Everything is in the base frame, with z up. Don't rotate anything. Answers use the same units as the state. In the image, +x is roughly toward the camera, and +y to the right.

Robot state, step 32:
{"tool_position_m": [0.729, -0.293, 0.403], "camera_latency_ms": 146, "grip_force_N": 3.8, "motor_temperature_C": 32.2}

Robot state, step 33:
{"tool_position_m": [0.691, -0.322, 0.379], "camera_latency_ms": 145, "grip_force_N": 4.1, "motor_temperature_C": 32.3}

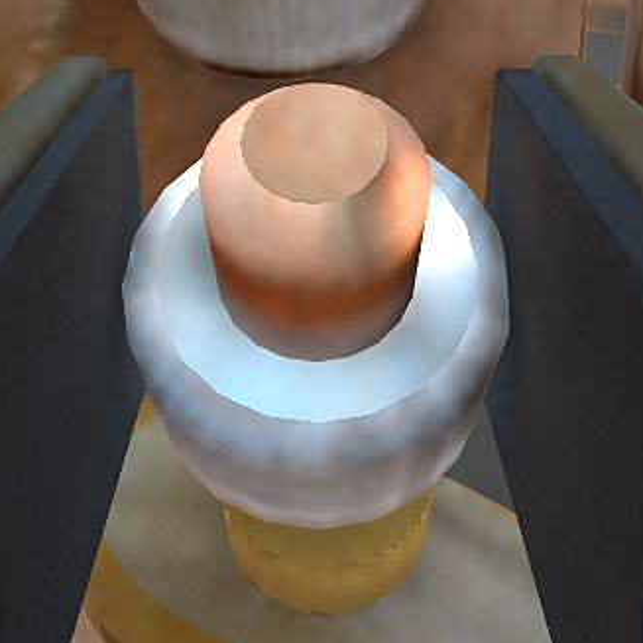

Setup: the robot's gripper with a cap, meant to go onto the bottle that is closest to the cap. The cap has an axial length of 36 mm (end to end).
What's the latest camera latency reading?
145 ms
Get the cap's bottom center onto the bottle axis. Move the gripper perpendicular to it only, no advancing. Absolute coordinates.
[0.689, -0.321, 0.379]
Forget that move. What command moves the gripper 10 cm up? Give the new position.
[0.691, -0.322, 0.479]
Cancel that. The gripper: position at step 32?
[0.729, -0.293, 0.403]
